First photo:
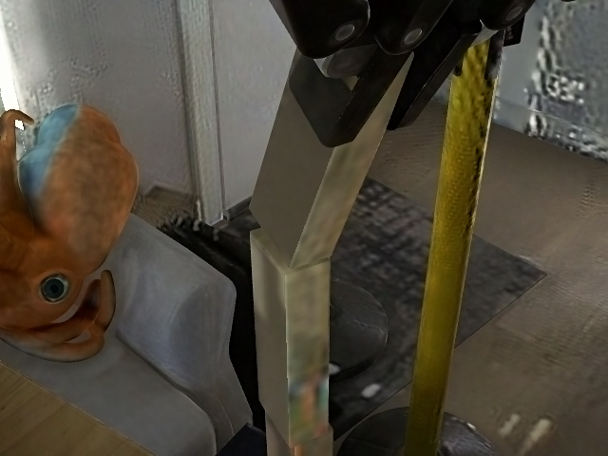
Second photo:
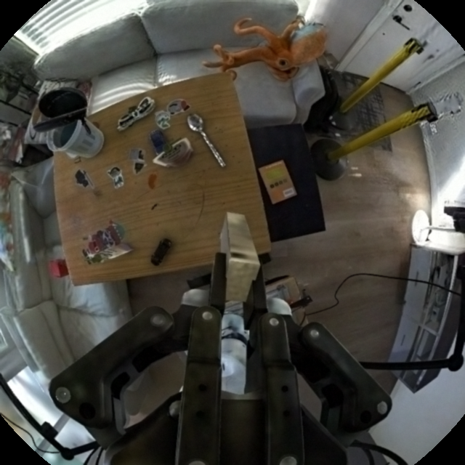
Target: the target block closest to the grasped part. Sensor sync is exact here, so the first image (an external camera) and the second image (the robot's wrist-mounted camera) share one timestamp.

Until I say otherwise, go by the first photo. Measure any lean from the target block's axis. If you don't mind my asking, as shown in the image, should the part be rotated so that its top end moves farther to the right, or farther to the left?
Its top end should move 14.8° farther to the left.
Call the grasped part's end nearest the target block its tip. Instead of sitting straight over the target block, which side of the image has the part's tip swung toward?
Left
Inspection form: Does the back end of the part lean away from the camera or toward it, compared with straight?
The back end leans 12.9° toward the camera.
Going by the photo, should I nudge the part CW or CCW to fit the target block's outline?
Nudge it 5.4° CW.
